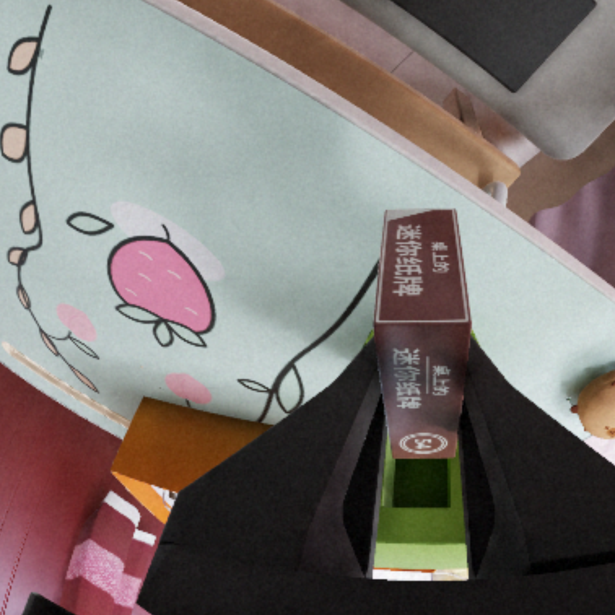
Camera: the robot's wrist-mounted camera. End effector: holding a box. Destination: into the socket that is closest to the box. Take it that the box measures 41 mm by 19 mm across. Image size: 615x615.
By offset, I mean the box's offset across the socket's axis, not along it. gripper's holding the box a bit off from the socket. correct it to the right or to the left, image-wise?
to the left
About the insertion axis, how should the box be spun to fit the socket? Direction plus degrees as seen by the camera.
CW 2°
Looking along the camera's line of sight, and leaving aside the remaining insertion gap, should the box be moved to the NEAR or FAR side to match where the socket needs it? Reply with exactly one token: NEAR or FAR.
NEAR
